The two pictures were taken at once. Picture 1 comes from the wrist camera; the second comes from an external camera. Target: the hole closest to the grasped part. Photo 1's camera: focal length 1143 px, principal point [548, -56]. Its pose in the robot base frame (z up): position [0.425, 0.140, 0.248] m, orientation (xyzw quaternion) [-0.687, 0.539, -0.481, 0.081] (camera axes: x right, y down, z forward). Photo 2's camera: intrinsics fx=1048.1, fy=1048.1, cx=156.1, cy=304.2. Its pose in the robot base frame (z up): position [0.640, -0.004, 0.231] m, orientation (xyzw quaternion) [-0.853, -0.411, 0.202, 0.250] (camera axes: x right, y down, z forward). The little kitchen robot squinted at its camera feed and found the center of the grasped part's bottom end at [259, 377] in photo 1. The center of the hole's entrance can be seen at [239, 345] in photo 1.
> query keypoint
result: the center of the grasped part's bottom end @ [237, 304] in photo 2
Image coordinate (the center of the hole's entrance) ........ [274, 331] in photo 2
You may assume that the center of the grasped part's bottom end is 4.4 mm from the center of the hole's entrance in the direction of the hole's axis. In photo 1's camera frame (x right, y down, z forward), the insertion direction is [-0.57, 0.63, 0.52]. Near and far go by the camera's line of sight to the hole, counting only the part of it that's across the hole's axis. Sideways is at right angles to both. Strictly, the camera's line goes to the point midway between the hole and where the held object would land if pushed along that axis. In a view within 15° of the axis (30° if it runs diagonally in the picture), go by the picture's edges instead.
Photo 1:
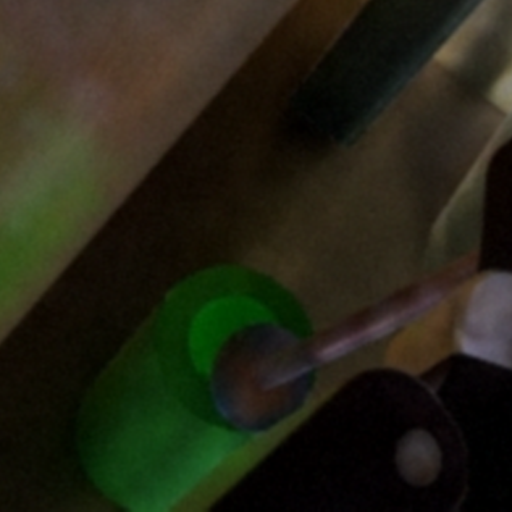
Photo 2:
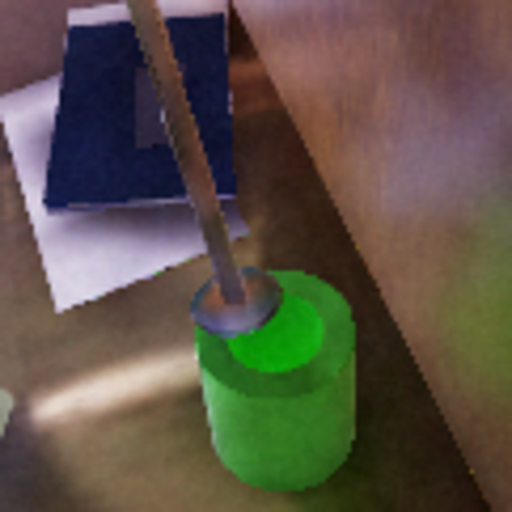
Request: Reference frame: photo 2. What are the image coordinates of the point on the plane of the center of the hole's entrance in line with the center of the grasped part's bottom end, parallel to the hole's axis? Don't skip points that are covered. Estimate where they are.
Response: [239, 317]
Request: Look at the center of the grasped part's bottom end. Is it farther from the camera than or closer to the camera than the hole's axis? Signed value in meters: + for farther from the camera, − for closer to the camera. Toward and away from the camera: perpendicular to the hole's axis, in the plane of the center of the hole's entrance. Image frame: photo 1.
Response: -0.0046
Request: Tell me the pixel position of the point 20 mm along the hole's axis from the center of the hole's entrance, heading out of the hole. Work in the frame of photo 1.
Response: [288, 295]
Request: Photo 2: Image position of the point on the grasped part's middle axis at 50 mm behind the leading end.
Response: [173, 101]
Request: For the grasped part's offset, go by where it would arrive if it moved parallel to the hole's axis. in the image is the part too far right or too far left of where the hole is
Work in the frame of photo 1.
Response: too far right
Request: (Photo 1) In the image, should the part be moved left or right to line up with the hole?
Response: Left
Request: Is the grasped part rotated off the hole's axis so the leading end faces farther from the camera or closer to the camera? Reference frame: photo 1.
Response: farther
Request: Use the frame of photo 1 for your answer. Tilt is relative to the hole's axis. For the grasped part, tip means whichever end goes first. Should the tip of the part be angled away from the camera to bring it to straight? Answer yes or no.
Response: no
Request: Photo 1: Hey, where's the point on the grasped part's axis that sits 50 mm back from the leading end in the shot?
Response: [390, 312]
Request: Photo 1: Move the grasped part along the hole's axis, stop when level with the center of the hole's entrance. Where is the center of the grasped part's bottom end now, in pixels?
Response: [249, 387]
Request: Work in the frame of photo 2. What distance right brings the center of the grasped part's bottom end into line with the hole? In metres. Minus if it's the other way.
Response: 0.0069
